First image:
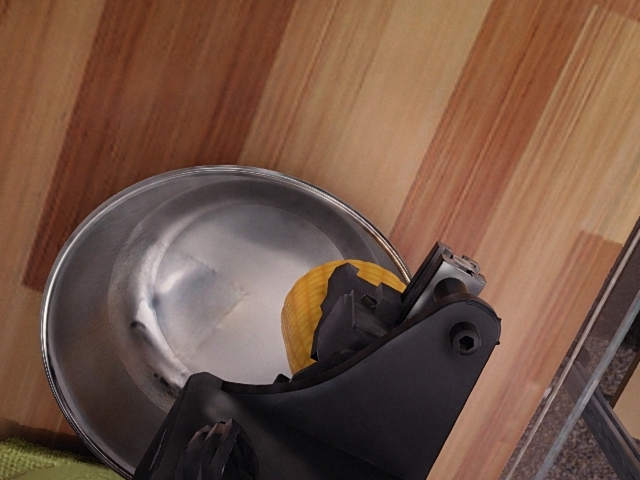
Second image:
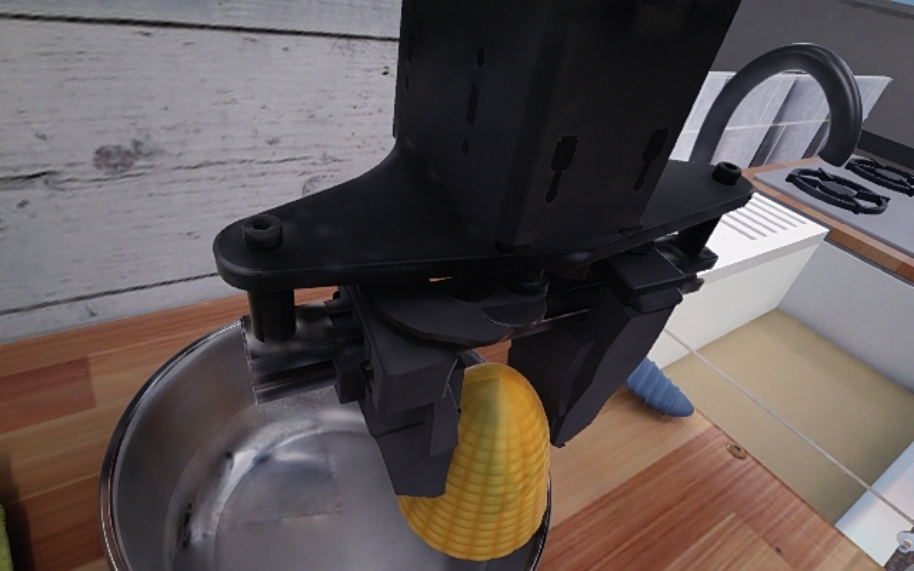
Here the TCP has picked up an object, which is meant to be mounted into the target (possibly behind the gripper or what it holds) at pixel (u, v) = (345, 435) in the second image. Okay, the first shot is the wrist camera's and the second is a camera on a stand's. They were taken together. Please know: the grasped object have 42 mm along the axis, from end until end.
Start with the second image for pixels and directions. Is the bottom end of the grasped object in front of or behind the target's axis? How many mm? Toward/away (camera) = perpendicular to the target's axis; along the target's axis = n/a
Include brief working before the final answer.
The second image: leading end at (471, 480), target at (345, 435)
The first image: leading end at (349, 323), target at (233, 353)
Let g be the gap along the axis, d the offset away from the second image's camera, and s the offset to the right in the second image
s ≈ 36.0 mm
In the second image it looks -10.3 mm out along the axis: 0.61 g + 0.78 d - 0.15 s = -10.3
In the first image it looks -20.5 mm out along the axis: 0.43 g - 0.56 d - 0.7 s = -20.5
Solving: g = 1.4 mm, d = -7.3 mm
So: in front, 7.3 mm

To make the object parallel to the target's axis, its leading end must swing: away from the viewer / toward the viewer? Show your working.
If it were straight, the object would be seen about 36° from end-on
It's seen about 31° from end-on
Its tail end leans 36 - 31 = 5° toward the viewer, so its leading end points away from the viewer
So: toward

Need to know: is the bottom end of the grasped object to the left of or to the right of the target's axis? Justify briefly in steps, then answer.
Leading end at (471, 480), target at (345, 435)
Gap along the axis ≈ 1.7 mm
Pushed straight in, it lands at (470, 484)
Its miss has a component of 132.3 px to the right
Scale that way ≈ 3.67 px/mm
Offset = 132.3 / 3.67 = 36.0 mm
So: right

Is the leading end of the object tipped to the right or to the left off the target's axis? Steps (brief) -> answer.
Leading end at (471, 480)
30 mm back along its center line: (490, 411)
If it were straight, that would be at (496, 405)
The difference has a component of 5.5 px to the left
At about 4.31 px/mm, that's 5.5 / 4.31 = 1.3 mm
Its tail end leans asin(1.3 / 30) = 2° that way, so its leading end points to the right
So: right
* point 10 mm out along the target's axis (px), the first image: (227, 367)
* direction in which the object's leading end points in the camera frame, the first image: [0.05, -0.34, 0.94]
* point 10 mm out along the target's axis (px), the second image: (347, 412)
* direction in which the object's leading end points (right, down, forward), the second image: [-0.13, 0.76, 0.63]
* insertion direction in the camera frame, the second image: [-0.18, 0.80, 0.58]
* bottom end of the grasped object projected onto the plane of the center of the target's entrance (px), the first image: (349, 321)

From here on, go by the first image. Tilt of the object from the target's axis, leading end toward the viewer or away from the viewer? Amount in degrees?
toward, 5 degrees
